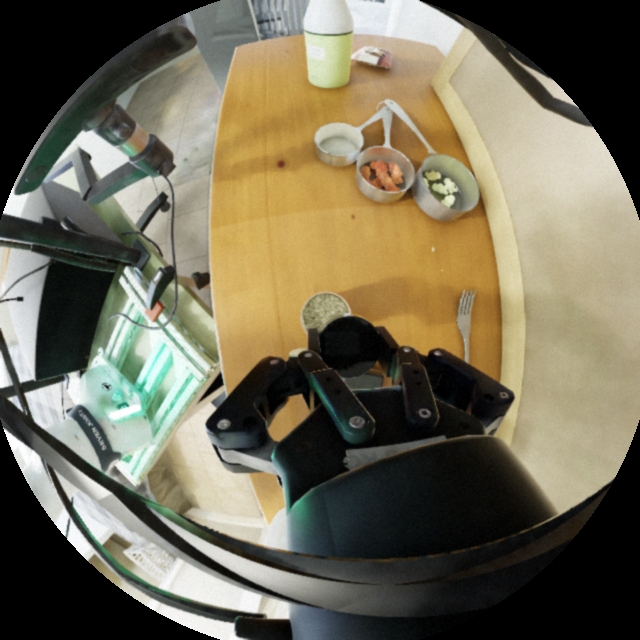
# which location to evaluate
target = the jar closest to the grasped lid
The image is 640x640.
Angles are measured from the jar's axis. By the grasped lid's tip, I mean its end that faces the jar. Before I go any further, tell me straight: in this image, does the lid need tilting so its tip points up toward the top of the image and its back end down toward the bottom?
No
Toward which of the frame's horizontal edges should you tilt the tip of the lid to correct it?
Toward the bottom edge
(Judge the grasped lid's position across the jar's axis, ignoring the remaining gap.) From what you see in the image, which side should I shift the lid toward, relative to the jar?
The left
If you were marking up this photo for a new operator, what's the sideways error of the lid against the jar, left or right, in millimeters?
Right, 15.7 mm
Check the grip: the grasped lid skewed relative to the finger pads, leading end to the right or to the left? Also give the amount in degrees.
right, 1°
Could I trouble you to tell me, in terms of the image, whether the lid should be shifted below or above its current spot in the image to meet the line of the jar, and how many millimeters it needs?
Above, 18.7 mm
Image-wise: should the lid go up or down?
Up
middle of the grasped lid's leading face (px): (347, 343)
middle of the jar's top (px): (325, 317)
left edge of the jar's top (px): (302, 317)
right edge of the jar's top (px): (348, 317)
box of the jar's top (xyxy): [303, 294, 348, 339]
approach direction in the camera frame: [0.02, -0.05, 1.00]
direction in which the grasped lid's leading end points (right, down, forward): [-0.03, -0.18, 0.98]
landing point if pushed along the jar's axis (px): (345, 340)
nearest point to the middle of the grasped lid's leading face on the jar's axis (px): (325, 318)
